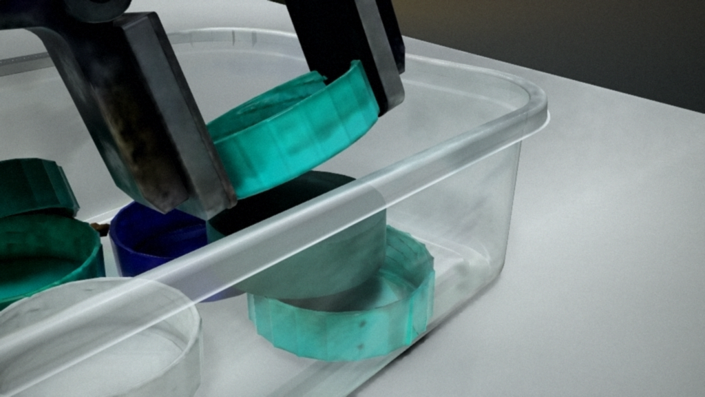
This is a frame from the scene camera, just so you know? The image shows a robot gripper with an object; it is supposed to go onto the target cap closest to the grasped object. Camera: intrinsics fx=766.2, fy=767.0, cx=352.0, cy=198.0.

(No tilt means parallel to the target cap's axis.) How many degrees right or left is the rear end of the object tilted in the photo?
24° left.

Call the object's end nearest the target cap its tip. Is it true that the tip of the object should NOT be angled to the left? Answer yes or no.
no

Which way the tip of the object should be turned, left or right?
It should be turned to the left.

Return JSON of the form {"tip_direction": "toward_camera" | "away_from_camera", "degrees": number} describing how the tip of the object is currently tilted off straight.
{"tip_direction": "toward_camera", "degrees": 9}
